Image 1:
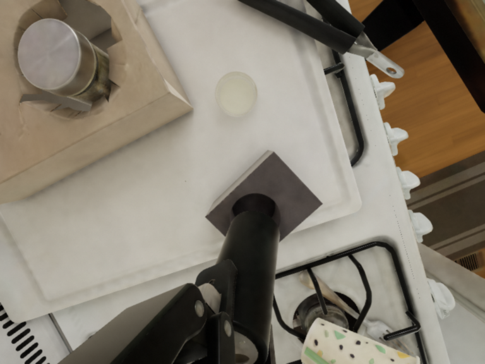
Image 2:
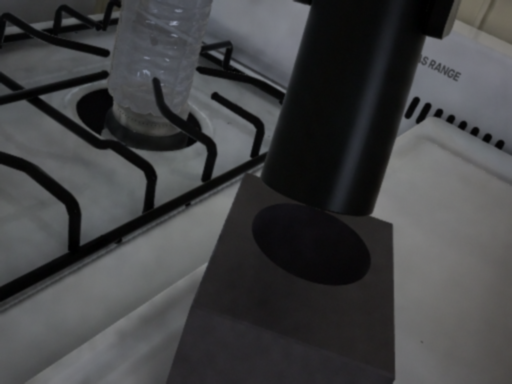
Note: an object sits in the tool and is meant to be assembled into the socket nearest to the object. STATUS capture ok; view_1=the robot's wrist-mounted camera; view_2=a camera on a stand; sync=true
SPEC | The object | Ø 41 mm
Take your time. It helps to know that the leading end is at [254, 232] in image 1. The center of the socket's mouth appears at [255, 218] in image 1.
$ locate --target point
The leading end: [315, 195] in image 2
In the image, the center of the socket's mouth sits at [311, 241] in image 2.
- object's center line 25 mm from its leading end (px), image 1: [249, 252]
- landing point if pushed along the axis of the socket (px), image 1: [253, 226]
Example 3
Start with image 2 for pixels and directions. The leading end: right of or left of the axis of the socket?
left
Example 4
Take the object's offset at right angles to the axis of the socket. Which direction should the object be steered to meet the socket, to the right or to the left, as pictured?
It should be steered to the right.
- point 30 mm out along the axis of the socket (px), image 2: [341, 171]
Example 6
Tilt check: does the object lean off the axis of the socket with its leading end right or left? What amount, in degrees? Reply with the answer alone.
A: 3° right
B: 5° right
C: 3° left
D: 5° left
B
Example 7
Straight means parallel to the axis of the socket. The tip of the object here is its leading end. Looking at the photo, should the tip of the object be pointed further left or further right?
It should be pointed further left.
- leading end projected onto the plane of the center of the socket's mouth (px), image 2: [302, 228]
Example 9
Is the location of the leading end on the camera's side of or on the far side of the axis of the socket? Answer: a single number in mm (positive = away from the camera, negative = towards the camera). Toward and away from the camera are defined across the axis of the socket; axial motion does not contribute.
+5
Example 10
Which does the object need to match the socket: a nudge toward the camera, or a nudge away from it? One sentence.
It needs a nudge toward the camera.
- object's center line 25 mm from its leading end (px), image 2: [337, 126]
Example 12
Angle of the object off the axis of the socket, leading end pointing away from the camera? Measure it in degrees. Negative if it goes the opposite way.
-17
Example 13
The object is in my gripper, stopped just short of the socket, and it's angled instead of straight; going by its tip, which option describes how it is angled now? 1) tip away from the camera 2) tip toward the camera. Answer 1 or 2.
2
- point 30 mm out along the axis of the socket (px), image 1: [256, 230]
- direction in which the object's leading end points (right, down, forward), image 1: [0.19, -0.40, 0.90]
